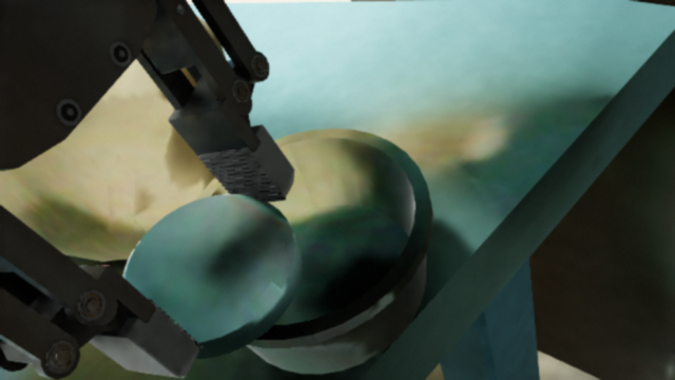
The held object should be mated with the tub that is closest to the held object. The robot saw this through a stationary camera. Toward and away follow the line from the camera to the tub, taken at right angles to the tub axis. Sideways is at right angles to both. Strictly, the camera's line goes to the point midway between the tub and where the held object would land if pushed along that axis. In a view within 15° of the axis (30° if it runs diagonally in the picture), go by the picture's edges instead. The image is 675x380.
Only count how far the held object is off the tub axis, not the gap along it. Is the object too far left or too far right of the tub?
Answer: left

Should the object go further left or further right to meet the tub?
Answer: right

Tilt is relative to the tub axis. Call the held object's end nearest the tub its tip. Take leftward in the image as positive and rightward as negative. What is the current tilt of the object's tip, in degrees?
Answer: 3°

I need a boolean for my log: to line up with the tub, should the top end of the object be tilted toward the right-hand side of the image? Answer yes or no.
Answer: no

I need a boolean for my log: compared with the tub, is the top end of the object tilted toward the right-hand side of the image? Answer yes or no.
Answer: yes

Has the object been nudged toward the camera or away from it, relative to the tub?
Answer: Toward it

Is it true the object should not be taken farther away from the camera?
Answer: No

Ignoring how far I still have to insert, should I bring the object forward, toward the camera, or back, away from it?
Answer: I should bring it back.
